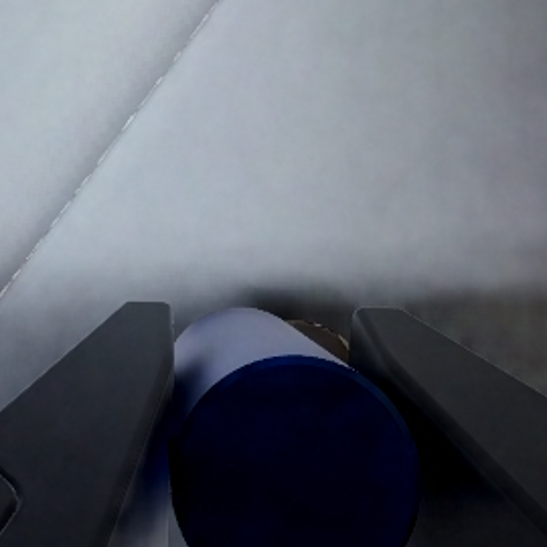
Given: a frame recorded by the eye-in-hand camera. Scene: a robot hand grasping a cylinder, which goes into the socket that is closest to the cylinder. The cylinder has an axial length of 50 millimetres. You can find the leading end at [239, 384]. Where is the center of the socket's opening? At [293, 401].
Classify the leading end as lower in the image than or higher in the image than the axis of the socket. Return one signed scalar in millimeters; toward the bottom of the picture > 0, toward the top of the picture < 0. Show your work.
Leading end at [239, 384], socket at [293, 401]
Gap along the axis ≈ 2.2 mm
Pushed straight in, it lands at [239, 382]
Its miss has a component of 19.1 px toward the top of the picture
Scale that way ≈ 9.56 px/mm
Offset = 19.1 / 9.56 = 2.0 mm
Final answer: -2.0
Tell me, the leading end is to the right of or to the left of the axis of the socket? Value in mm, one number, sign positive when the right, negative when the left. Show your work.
Leading end at [239, 384], socket at [293, 401]
Gap along the axis ≈ 2.2 mm
Pushed straight in, it lands at [239, 382]
Its miss has a component of 53.9 px to the left
Scale that way ≈ 9.47 px/mm
Offset = 53.9 / 9.47 = 5.7 mm
Final answer: -5.7
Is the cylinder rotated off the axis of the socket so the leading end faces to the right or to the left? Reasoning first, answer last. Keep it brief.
Leading end at [239, 384]
30 mm back along its center line: [266, 430]
If it were straight, that would be at [249, 432]
The difference has a component of 16.4 px to the right
At about 12.51 px/mm, that's 16.4 / 12.51 = 1.3 mm
Its rear end leans asin(1.3 / 30) = 2° that way, so its leading end points to the left
Final answer: left
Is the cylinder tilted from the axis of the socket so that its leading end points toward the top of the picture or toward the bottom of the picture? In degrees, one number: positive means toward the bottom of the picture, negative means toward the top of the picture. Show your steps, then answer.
Leading end at [239, 384]
30 mm back along its center line: [266, 430]
If it were straight, that would be at [249, 432]
The difference has a component of 1.7 px toward the top of the picture
At about 12.66 px/mm, that's 1.7 / 12.66 = 0.1 mm
Its rear end leans asin(0.1 / 30) = 0° that way
Final answer: 0
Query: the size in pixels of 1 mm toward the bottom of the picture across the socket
9.6
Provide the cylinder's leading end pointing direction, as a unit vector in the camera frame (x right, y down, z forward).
[0.02, 0.08, 1.00]
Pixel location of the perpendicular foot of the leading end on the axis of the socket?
[294, 404]
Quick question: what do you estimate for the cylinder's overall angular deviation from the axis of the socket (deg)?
3°
